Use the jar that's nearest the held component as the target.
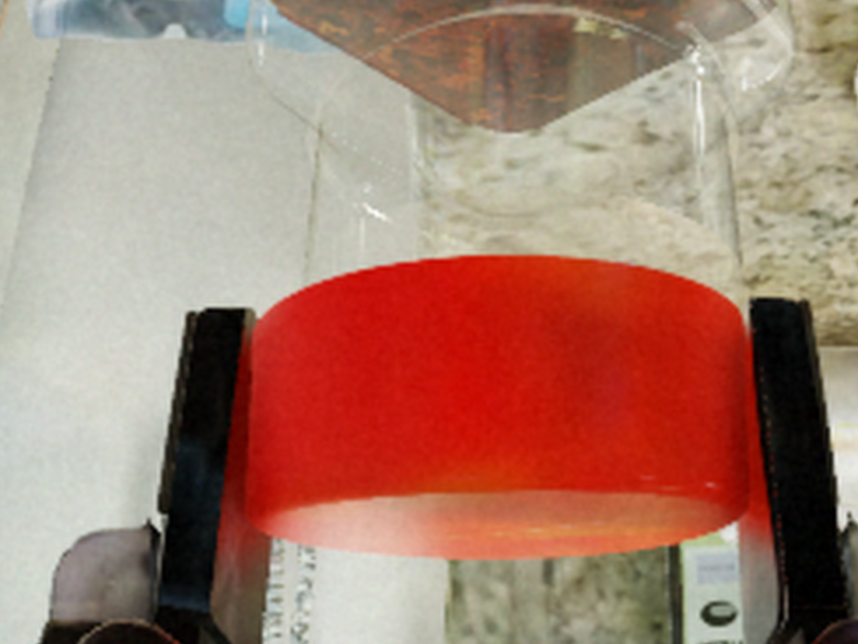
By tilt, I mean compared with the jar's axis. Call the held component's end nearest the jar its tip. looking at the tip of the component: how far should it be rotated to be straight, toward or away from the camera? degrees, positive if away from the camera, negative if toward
+6°
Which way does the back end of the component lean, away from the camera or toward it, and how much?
Away from the camera, 6 degrees.
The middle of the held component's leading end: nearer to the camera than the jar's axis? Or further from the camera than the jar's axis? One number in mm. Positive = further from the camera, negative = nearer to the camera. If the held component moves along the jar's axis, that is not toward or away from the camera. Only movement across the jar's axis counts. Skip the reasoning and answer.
2.2
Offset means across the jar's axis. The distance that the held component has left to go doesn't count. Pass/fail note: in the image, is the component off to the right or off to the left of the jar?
Off to the left
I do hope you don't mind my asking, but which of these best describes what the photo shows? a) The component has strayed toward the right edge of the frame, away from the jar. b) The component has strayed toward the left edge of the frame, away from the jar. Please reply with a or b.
b
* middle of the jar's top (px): [522, 304]
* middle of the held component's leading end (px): [498, 340]
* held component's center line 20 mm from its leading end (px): [500, 512]
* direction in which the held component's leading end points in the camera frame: [0.00, -0.97, 0.26]
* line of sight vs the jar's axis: 64°
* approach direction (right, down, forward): [0.01, -0.93, 0.36]
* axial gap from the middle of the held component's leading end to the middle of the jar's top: 3.5 mm
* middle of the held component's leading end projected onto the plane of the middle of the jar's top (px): [498, 313]
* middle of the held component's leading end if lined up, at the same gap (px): [522, 332]
